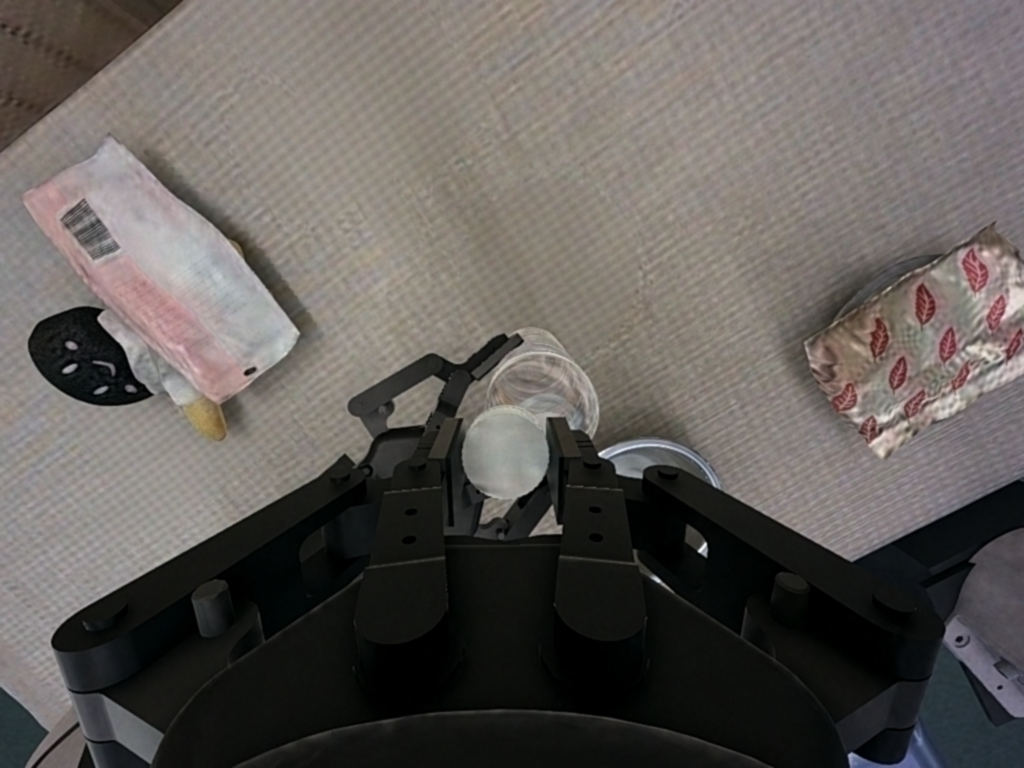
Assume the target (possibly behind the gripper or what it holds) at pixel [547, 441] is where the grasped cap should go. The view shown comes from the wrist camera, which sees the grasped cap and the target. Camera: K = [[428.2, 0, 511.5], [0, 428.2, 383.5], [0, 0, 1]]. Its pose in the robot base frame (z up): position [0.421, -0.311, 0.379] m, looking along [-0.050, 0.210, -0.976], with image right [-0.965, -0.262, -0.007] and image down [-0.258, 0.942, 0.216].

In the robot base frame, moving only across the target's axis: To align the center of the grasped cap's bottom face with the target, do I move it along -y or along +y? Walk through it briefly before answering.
Move right ≈ 16.2 mm, along [-0.94, -0.34, 0.00]
Move farther from the camera ≈ 3.4 mm, along [-0.34, 0.94, 0.00]
y: 16.2 × -0.34 + 3.4 × 0.94 = -2.3 mm
Final answer: -y
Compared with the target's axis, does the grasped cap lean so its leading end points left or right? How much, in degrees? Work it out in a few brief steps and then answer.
Leading end at (505,445)
10 mm back along its center line: (505,452)
If it were straight, that would be at (505,456)
The difference has a component of 0.3 px right
At about 2.84 px/mm, that's 0.3 / 2.84 = 0.1 mm
Its rear end leans asin(0.1 / 10) = 1° that way, so its leading end points left
Final answer: left, 1°
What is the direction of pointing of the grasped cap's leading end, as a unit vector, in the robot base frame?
[-0.03, 0.13, -0.99]
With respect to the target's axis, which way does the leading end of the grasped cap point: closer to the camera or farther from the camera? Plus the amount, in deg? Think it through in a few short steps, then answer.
If it were straight, the grasped cap would be seen about 21° from end-on
It's seen about 13° from end-on
Its rear end leans 21 - 13 = 8° closer to the camera, so its leading end points farther from the camera
Final answer: farther, 8°
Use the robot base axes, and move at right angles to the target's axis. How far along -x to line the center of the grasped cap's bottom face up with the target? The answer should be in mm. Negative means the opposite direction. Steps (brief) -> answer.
Move right ≈ 16.2 mm, along [-0.94, -0.34, 0.00]
Move farther from the camera ≈ 3.4 mm, along [-0.34, 0.94, 0.00]
x: 16.2 × -0.94 + 3.4 × -0.34 = -16.4 mm
Final answer: +16.4
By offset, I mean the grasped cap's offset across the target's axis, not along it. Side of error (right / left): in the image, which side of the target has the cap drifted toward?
Left
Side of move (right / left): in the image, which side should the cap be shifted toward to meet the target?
Right
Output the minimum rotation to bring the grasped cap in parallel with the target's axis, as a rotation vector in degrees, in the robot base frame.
[-7, -2, 0]
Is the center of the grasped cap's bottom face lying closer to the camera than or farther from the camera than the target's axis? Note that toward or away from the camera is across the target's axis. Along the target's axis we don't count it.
closer
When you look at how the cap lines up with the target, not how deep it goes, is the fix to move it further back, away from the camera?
Yes
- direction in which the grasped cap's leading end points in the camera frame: [0.01, -0.09, 1.00]
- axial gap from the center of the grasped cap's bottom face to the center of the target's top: 10.2 mm
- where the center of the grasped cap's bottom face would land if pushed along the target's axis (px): (506,436)
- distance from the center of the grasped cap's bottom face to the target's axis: 16.6 mm
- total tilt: 8°
